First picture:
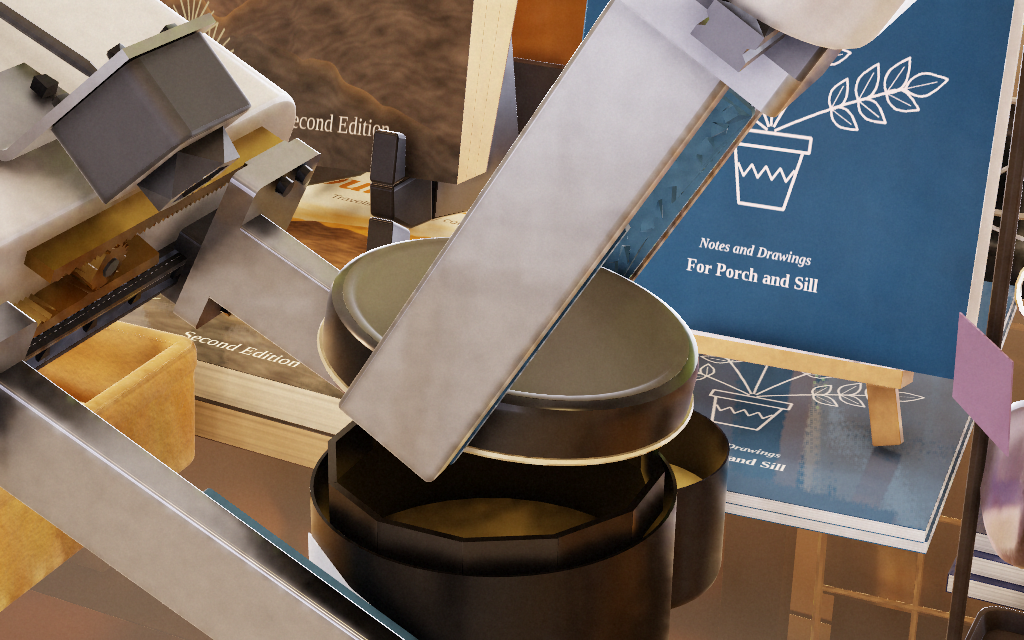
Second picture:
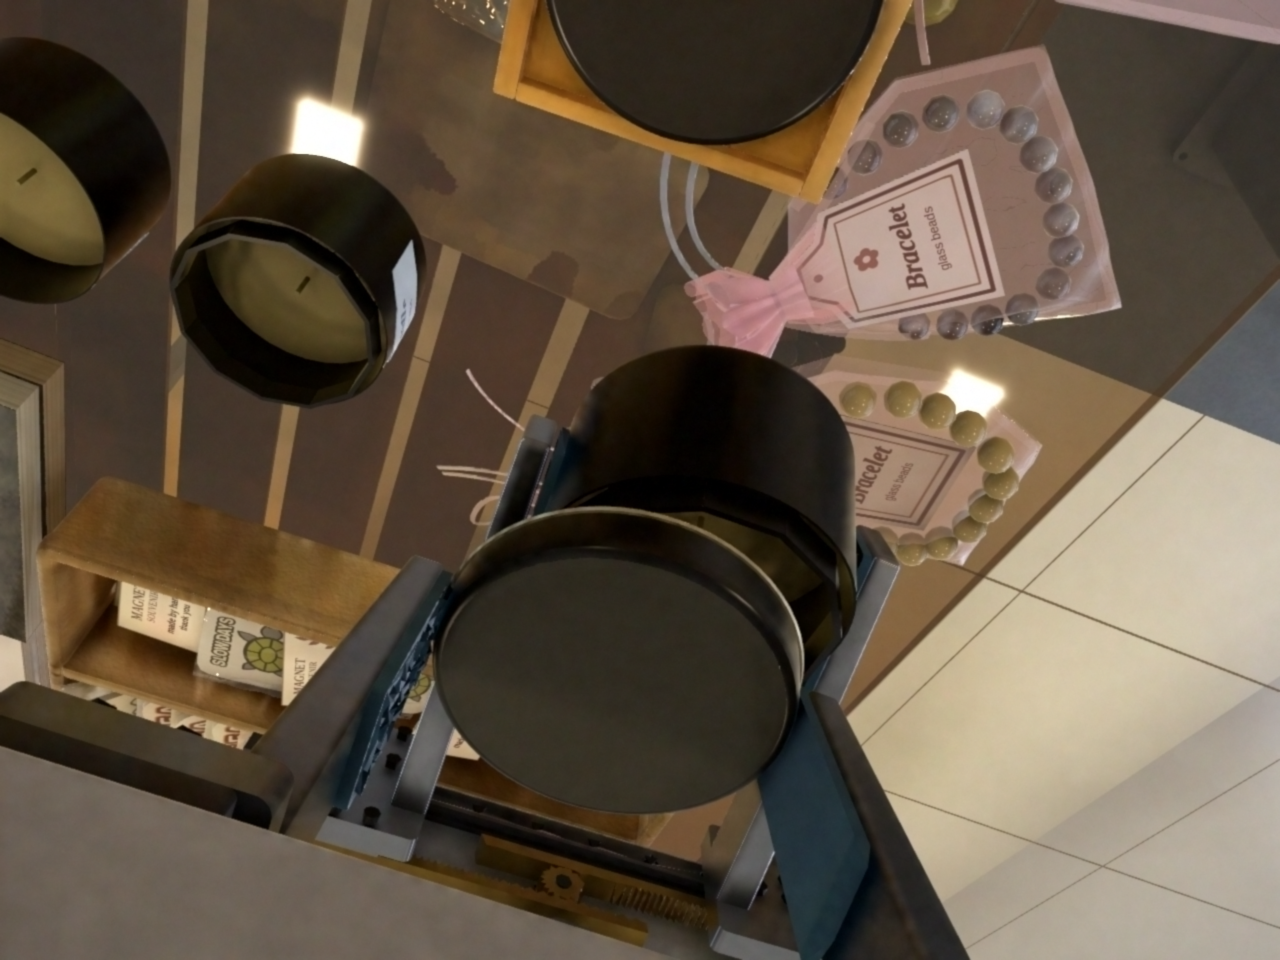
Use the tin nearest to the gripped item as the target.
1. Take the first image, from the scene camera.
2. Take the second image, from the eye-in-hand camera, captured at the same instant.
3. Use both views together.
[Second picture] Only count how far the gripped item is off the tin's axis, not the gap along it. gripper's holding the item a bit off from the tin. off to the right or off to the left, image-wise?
to the left
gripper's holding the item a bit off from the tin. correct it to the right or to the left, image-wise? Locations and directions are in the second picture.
to the right
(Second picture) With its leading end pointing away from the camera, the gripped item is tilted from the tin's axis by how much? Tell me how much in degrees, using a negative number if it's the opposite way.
10
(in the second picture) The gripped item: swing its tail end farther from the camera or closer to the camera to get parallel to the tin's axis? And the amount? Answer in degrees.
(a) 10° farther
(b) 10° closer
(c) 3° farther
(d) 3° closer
a
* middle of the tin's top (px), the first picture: [493, 454]
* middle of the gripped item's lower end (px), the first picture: [506, 365]
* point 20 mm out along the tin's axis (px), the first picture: [494, 350]
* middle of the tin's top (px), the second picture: [686, 615]
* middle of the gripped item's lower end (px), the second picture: [619, 655]
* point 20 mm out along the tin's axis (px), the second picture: [673, 701]
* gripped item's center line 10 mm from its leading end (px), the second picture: [611, 694]
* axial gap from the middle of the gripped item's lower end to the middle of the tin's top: 12.0 mm
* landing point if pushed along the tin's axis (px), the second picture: [628, 606]
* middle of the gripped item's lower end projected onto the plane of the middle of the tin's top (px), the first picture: [505, 426]
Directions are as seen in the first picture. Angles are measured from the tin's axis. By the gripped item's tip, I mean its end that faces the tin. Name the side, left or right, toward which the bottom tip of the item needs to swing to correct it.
right
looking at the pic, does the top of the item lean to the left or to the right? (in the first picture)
right
